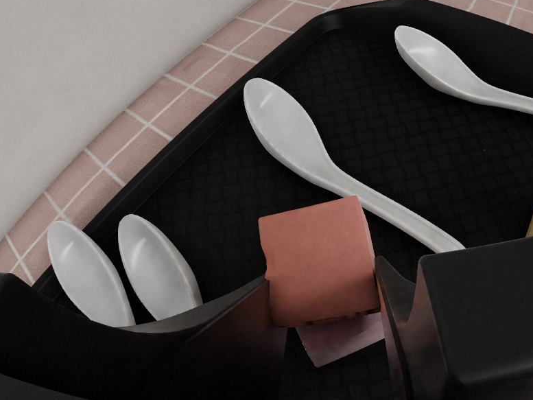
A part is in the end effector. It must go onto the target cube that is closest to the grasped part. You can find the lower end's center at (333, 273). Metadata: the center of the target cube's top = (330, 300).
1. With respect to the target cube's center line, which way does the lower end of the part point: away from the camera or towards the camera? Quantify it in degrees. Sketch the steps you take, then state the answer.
Lower end at (333, 273)
30 mm back along its center line: (315, 261)
If it were straight, that would be at (325, 239)
The difference has a component of 18.0 px towards the camera
At about 2.88 px/mm, that's 18.0 / 2.88 = 6.2 mm
Its rear end leans asin(6.2 / 30) = 12° that way, so its lower end points away from the camera
Answer: 12 deg away
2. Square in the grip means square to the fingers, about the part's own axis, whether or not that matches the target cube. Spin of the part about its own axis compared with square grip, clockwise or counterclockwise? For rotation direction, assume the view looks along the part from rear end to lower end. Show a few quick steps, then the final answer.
Across its lower end, its midline runs from (325, 228) to (341, 320)
Square in the fingers, that would run from (329, 227) to (337, 320)
So it's rolled about 6° counterclockwise
Answer: Counterclockwise
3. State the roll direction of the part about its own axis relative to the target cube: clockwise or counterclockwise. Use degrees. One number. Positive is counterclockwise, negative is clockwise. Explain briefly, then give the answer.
Across its lower end, its midline runs from (325, 228) to (341, 320)
Matched to the target cube, that would run from (313, 233) to (354, 315)
So it's rolled about 16° clockwise
Answer: -16
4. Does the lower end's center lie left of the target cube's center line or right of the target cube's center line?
Right
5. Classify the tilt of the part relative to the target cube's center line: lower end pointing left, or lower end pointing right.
Right
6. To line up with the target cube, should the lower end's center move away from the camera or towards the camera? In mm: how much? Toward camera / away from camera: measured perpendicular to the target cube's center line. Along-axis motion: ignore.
8.3 mm towards
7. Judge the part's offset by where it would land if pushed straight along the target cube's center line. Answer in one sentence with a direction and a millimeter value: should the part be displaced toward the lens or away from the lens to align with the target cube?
It should be displaced 8.3 mm toward the lens.
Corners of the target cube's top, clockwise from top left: (274, 281), (352, 247), (391, 318), (306, 357)
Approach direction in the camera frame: [0.13, 0.62, 0.77]
